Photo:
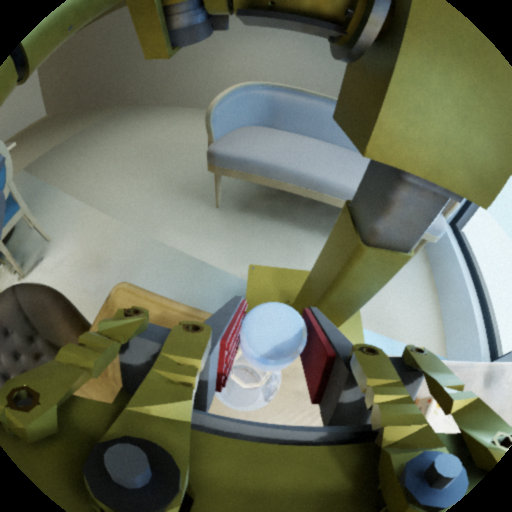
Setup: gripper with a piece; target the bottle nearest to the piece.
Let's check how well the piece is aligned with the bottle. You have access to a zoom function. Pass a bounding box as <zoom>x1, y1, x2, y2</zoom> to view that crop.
<zoom>190, 290, 320, 420</zoom>
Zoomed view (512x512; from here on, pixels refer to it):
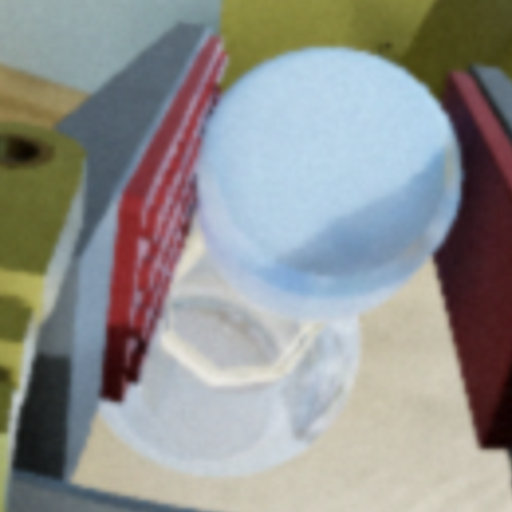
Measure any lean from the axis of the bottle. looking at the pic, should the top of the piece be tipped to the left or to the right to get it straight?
right
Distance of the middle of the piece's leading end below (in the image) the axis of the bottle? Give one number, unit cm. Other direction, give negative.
-0.96
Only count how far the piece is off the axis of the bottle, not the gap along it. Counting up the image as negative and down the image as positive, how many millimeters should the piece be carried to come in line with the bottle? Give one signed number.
+9.6 mm
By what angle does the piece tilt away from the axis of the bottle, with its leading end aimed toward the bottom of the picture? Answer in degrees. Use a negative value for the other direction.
-1.1
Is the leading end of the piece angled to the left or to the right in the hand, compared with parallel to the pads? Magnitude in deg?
right, 0.8°
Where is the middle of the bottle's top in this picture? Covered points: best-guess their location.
[242, 296]
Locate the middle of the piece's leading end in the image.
[315, 210]
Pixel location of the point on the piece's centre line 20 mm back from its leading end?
[330, 169]
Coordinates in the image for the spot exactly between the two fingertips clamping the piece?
[327, 130]
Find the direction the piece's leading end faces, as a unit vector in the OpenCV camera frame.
[-0.03, 0.60, 0.80]
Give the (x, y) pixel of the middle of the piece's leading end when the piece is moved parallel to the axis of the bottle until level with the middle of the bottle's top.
[297, 238]
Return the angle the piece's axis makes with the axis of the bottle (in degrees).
4.9°
